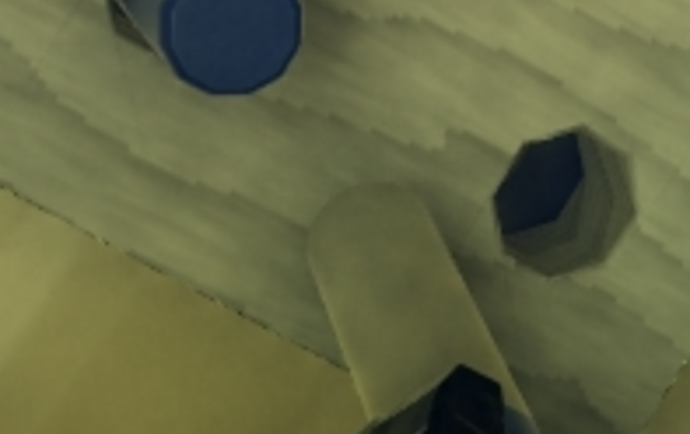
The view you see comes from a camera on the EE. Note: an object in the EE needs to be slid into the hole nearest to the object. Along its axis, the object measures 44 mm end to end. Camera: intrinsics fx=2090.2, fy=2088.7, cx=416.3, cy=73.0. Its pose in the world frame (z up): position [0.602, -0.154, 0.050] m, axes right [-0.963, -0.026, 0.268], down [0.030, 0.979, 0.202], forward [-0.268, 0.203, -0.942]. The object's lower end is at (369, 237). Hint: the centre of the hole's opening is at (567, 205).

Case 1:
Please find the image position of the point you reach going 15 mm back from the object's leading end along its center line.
(421, 355)
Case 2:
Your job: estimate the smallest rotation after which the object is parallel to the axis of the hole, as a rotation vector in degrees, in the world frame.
[13, -1, 0]
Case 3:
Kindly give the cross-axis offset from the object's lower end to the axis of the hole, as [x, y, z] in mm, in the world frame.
[-15.3, -0.7, 0.0]
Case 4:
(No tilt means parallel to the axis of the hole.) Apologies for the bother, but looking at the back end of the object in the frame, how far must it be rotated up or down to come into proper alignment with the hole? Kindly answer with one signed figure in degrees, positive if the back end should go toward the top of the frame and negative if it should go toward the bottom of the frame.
+13°
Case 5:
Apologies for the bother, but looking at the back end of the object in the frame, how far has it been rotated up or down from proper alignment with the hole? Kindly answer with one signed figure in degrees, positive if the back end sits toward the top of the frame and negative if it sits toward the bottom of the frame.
-13°
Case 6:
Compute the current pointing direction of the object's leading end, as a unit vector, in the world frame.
[-0.02, -0.22, -0.97]
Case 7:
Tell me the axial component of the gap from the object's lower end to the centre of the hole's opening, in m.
0.0029 m
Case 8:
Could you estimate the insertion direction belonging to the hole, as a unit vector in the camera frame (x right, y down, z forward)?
[-0.27, -0.20, 0.94]
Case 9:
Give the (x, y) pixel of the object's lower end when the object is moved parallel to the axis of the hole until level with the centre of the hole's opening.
(358, 225)
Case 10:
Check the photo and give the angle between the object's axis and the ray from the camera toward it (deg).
32 degrees
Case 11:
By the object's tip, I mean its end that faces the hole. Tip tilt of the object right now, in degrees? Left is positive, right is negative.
-2°
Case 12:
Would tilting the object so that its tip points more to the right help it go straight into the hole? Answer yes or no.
no
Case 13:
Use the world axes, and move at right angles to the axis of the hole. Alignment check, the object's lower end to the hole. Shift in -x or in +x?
-x
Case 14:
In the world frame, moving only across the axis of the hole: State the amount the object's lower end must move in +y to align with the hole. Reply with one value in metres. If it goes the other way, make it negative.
-0.0007
